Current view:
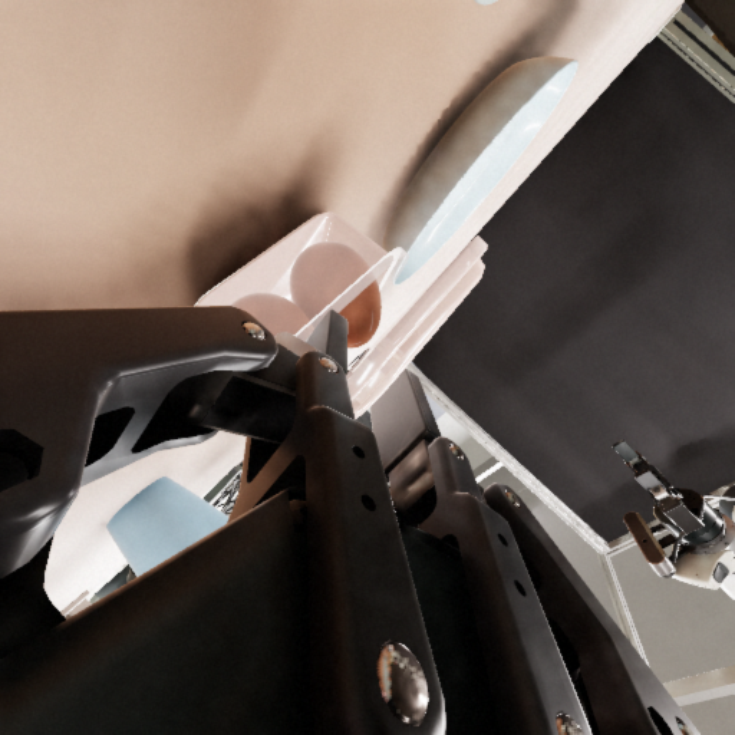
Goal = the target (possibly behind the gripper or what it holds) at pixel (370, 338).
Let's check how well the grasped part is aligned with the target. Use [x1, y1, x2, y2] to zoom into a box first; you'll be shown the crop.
[200, 140, 560, 500]
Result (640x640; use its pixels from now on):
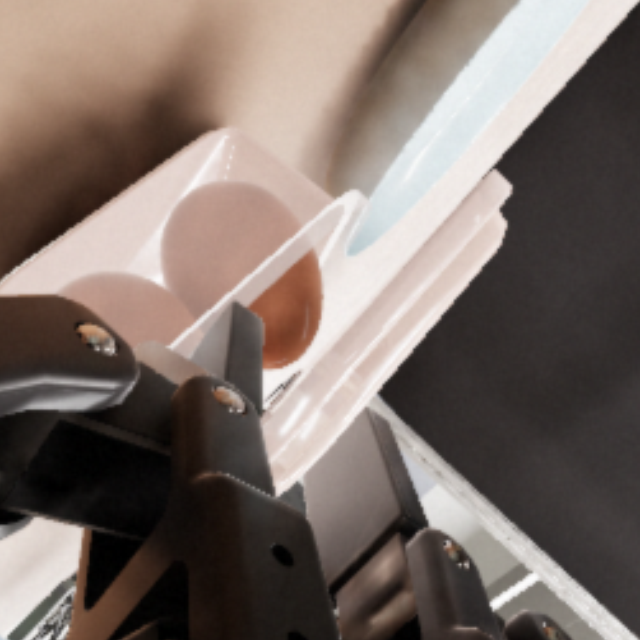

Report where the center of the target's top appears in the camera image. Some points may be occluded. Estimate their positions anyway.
(303, 352)

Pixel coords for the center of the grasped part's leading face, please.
(320, 368)

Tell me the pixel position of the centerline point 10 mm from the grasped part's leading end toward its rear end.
(349, 394)

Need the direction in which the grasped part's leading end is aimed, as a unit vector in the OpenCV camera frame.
[-0.74, -0.67, 0.03]

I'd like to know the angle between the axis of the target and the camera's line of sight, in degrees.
86

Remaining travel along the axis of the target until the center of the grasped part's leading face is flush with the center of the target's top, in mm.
6.5 mm

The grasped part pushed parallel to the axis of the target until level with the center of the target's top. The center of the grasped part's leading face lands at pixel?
(302, 351)

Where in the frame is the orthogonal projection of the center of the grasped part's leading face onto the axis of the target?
(321, 368)

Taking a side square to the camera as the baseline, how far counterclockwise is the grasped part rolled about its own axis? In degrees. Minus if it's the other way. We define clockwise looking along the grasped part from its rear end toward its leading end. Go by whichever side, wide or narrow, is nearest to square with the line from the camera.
-31
